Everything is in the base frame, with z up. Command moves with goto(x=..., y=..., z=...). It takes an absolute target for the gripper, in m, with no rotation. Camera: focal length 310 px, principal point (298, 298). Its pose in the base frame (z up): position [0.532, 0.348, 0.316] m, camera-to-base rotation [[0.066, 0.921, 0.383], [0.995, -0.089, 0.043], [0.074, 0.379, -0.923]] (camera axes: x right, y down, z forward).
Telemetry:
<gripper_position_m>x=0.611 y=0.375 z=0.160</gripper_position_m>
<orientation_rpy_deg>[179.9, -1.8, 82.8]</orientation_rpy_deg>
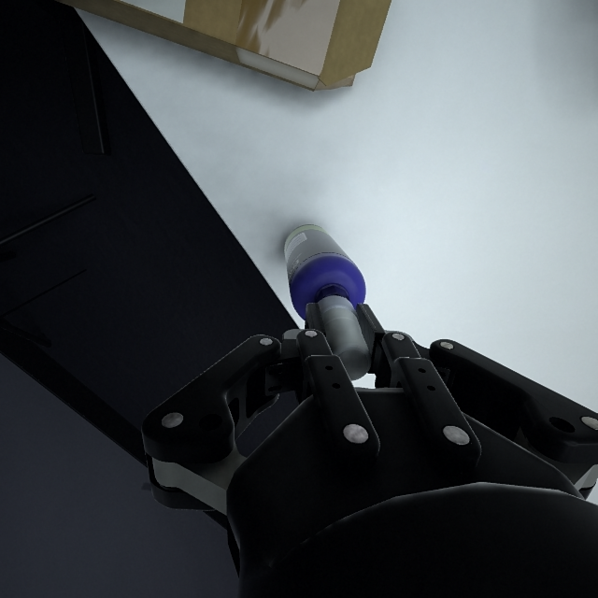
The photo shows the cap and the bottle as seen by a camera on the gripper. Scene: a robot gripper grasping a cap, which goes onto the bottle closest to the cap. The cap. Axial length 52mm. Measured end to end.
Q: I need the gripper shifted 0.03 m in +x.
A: goto(x=0.641, y=0.375, z=0.160)

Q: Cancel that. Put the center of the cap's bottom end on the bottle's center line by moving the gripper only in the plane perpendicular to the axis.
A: goto(x=0.607, y=0.376, z=0.160)
